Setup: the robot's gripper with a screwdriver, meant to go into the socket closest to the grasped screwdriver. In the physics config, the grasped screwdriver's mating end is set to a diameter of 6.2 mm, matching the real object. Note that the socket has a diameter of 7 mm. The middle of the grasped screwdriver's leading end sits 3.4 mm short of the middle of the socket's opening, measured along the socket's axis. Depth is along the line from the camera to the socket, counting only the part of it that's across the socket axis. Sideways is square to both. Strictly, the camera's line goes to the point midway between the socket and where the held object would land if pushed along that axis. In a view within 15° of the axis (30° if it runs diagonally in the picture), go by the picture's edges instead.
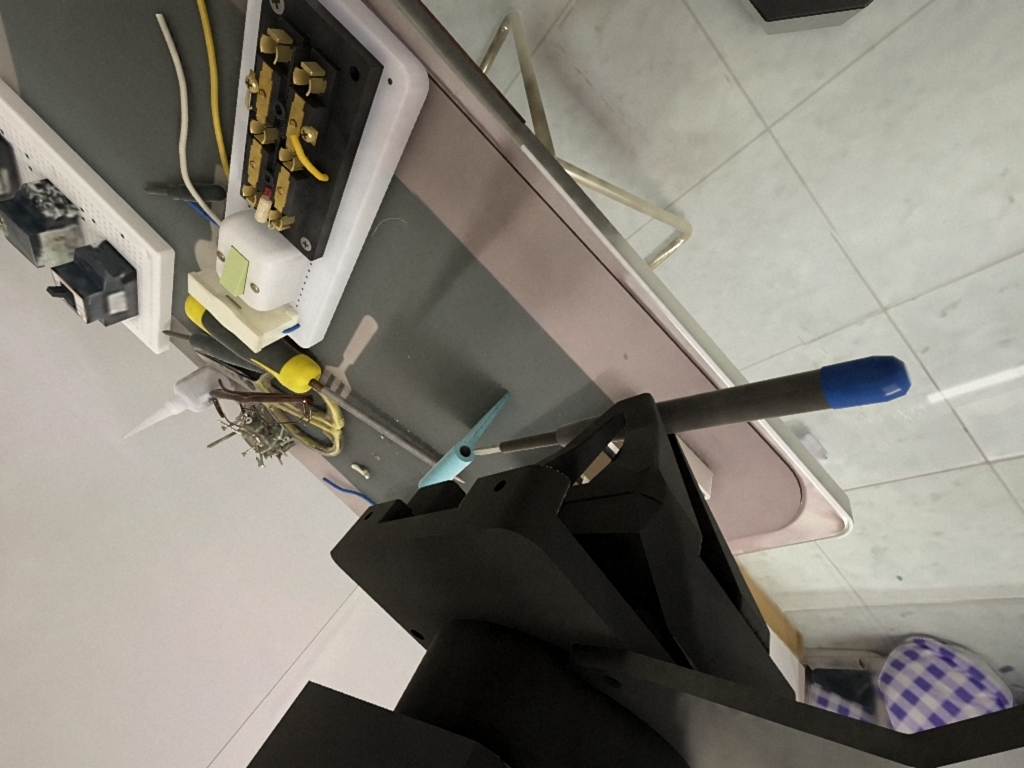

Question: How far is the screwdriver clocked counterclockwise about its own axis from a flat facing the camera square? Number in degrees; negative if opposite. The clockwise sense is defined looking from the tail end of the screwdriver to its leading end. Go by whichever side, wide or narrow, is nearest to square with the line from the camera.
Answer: 36
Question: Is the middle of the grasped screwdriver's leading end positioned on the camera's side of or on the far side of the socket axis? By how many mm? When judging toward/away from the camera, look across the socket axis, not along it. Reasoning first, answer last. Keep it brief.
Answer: Leading end at [473, 452], socket at [465, 451]
Gap along the axis ≈ 3.4 mm
Pushed straight in, it lands at [470, 454]
Its miss has a component of 1.8 px away from the camera
Scale that way ≈ 1.41 px/mm
Offset = 1.8 / 1.41 = 1.3 mm
Final answer: far side, 1.3 mm
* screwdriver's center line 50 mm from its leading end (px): [529, 442]
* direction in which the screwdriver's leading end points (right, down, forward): [-0.62, 0.22, 0.75]
